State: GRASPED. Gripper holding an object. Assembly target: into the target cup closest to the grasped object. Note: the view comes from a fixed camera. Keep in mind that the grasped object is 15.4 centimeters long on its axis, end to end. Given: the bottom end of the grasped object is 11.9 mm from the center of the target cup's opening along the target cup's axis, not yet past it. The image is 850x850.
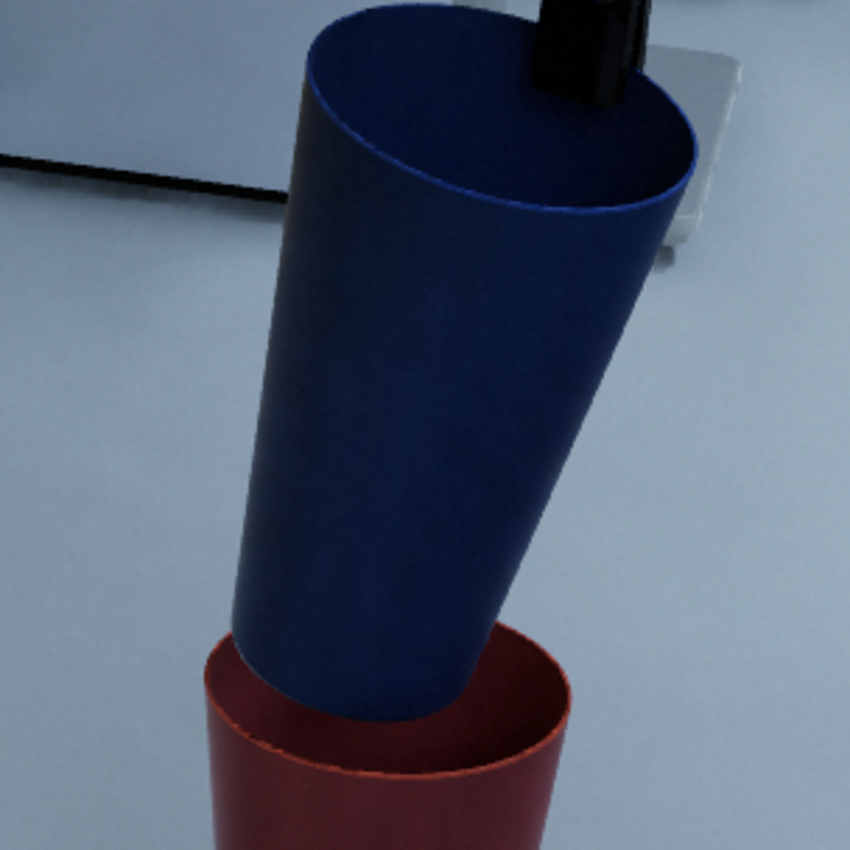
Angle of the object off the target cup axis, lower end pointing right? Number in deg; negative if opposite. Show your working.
Lower end at (349, 652)
50 mm back along its center line: (396, 483)
If it were straight, that would be at (362, 468)
The difference has a component of 35.0 px right
At about 4.21 px/mm, that's 35.0 / 4.21 = 8.3 mm
Its back end leans asin(8.3 / 50) = 10° that way, so its lower end points left
=> -10

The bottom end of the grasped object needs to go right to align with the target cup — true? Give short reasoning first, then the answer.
Lower end at (349, 652), target cup at (388, 684)
Gap along the axis ≈ 11.9 mm
Pushed straight in, it lands at (345, 694)
Its miss has a component of 41.5 px left
Scale that way ≈ 4.08 px/mm
Offset = 41.5 / 4.08 = 10.2 mm
=> Yes

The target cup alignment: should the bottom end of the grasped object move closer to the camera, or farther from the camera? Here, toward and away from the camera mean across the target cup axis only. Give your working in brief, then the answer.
Lower end at (349, 652), target cup at (388, 684)
Gap along the axis ≈ 11.9 mm
Pushed straight in, it lands at (345, 694)
Its miss has a component of 13.2 px closer to the camera
Scale that way ≈ 1.98 px/mm
Offset = 13.2 / 1.98 = 6.7 mm
=> Farther

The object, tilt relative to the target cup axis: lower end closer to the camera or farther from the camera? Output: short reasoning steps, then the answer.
If it were straight, the object would be seen about 61° from end-on
It's seen about 56° from end-on
Its back end leans 61 - 56 = 5° closer to the camera, so its lower end points farther from the camera
=> Farther

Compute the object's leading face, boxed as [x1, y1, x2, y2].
[231, 581, 466, 726]

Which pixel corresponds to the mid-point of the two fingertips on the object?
(588, 92)

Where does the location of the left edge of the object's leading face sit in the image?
(230, 626)

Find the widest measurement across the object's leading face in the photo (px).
242 px

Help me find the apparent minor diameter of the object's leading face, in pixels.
134 px

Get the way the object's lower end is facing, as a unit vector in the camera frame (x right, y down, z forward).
[-0.24, 0.80, 0.55]
